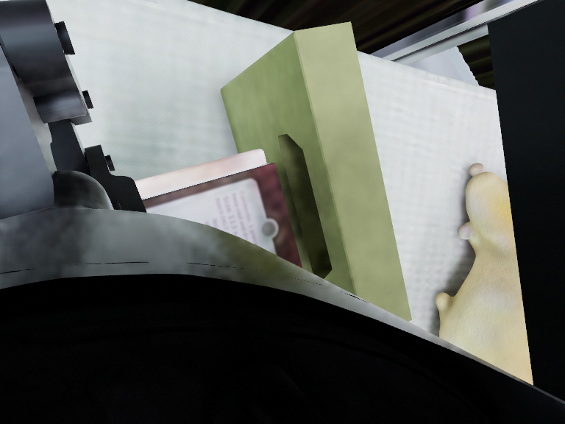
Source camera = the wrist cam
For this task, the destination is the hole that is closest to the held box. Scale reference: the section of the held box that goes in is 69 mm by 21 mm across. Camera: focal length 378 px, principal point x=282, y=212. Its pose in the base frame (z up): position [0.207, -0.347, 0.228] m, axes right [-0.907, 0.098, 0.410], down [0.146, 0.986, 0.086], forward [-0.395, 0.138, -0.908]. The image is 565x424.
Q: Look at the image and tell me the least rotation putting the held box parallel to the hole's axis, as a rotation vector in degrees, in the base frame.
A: [0, 1, 0]

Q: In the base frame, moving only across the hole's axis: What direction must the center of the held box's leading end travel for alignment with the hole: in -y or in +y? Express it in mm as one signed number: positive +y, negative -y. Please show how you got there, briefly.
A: Move down in the image ≈ 0.3 mm, along [-0.17, 0.96, 0.24]
Move away from the camera ≈ -13.2 mm, along [-0.04, 0.23, -0.97]
y: 0.3 × 0.96 + -13.2 × 0.23 = -2.7 mm
Answer: -2.7

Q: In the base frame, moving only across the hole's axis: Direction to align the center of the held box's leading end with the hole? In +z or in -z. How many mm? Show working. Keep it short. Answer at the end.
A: Move down in the image ≈ 0.3 mm, along [-0.17, 0.96, 0.24]
Move away from the camera ≈ -13.2 mm, along [-0.04, 0.23, -0.97]
z: 0.3 × 0.24 + -13.2 × -0.97 = 12.9 mm
Answer: +z, 12.9 mm

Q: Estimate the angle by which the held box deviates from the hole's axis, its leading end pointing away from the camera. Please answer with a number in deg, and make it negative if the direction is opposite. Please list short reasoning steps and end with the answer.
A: Leading end at x=281, y=217
20 mm back along its center line: x=243, y=231
If it were straight, that would be at x=243, y=231
The difference has a component of 0.1 px towards the camera
At about 0.56 px/mm, that's 0.1 / 0.56 = 0.2 mm
Its rear end leans asin(0.2 / 20) = 1° that way, so its leading end points away from the camera
Answer: 1

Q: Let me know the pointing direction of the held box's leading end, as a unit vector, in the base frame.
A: [-0.99, -0.17, -0.01]

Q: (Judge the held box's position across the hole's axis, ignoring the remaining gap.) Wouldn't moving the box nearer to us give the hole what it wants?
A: Yes

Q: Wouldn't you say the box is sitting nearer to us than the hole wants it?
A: No

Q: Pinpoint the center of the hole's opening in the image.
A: x=306, y=209

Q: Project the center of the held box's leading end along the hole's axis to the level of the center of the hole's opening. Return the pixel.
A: x=295, y=212

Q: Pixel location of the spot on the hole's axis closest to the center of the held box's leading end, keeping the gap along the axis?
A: x=291, y=214
